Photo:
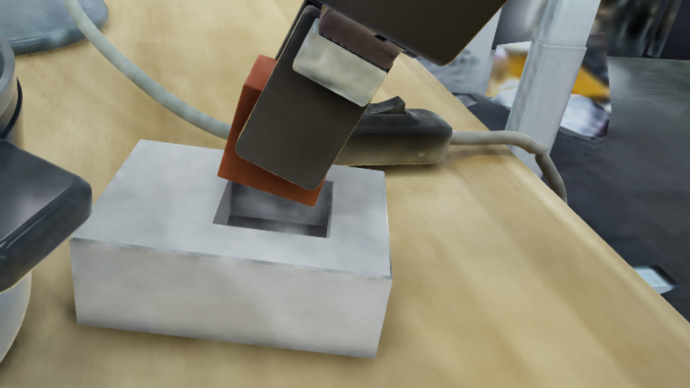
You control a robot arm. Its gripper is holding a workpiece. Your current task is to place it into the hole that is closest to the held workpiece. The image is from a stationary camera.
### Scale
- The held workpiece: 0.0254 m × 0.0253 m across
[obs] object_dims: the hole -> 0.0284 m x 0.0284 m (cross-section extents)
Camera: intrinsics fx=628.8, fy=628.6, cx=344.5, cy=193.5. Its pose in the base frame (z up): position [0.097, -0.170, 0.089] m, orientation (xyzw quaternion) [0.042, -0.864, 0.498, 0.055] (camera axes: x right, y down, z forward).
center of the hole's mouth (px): (277, 201)
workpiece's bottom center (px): (271, 170)
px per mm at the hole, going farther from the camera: 2.0
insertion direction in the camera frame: [-0.14, 0.86, 0.50]
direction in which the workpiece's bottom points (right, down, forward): [-0.34, 0.83, 0.45]
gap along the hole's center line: 4.4 mm
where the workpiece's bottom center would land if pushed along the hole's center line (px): (270, 184)
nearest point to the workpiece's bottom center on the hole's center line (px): (279, 186)
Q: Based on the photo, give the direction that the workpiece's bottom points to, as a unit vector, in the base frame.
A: [0.20, 0.03, -0.98]
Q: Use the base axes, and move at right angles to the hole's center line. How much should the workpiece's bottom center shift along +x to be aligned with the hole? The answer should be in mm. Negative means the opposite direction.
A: -2.8
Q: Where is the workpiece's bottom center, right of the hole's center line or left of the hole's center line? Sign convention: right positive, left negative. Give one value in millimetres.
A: -2.3
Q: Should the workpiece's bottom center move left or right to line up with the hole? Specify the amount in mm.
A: 2.3 mm right
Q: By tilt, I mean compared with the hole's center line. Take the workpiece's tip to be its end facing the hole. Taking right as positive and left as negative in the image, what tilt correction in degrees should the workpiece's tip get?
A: 12°
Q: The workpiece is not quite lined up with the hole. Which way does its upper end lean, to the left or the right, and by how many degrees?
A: To the right, 12°
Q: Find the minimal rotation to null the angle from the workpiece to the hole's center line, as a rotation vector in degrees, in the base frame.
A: [-2, 12, 0]
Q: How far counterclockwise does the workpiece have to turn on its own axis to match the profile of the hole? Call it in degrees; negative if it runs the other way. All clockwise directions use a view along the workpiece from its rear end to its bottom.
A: 1
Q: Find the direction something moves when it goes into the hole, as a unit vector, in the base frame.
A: [0.00, 0.00, -1.00]
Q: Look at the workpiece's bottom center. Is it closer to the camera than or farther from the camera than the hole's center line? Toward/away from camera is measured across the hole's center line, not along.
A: farther
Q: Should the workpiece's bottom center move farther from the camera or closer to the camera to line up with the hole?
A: closer
